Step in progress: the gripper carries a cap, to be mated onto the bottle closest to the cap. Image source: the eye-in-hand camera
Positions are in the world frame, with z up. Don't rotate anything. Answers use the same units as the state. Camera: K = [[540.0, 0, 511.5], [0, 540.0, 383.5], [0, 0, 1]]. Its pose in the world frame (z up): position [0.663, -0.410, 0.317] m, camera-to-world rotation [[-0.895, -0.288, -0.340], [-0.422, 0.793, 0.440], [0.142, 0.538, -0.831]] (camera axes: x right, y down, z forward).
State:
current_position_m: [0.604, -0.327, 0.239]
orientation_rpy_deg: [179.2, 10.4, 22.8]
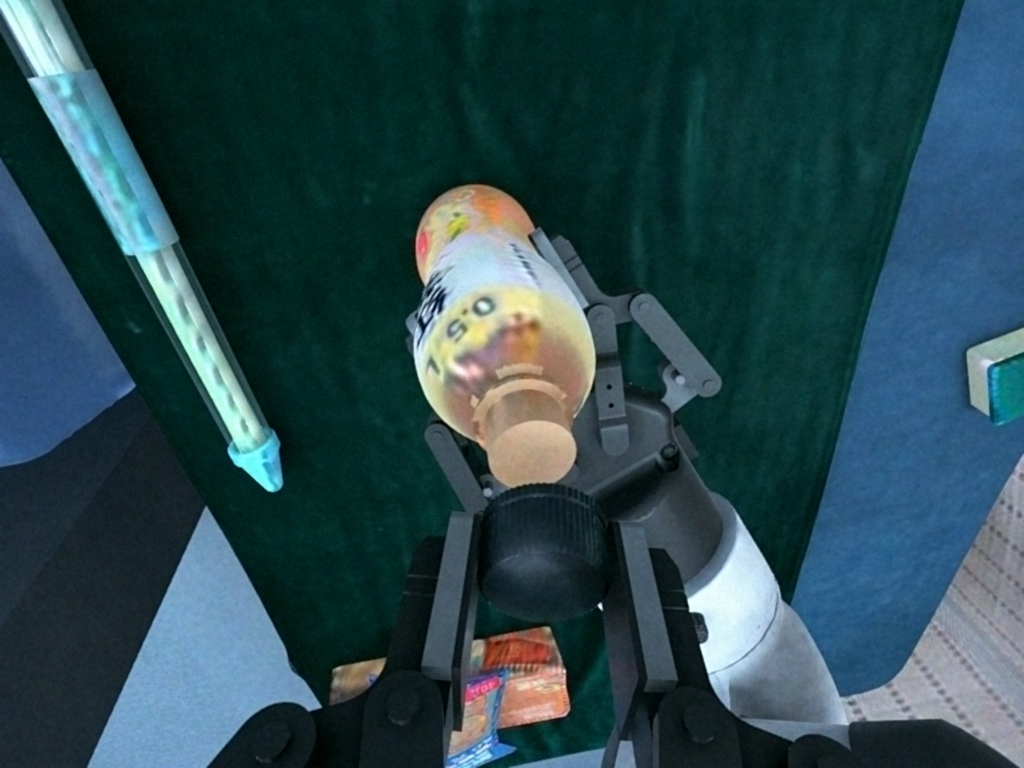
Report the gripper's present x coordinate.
0.604 m
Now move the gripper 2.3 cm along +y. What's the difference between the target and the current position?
[0.000, 0.023, 0.000]
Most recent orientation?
[179.2, 10.4, 22.8]
